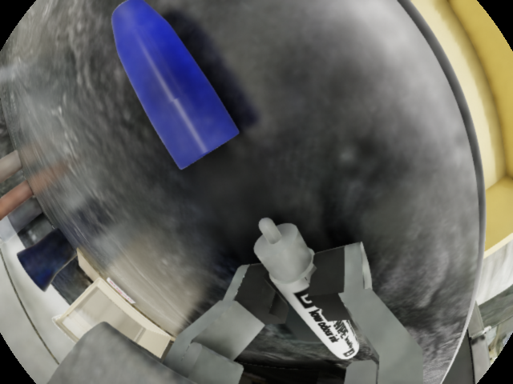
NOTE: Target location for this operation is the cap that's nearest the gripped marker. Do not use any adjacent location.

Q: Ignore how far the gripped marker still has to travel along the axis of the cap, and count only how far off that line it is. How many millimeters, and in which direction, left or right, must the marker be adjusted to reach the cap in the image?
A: 2.1 mm, left
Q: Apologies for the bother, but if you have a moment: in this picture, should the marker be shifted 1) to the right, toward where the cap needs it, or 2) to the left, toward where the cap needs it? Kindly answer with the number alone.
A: 2
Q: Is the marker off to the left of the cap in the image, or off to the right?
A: It's off to the right.
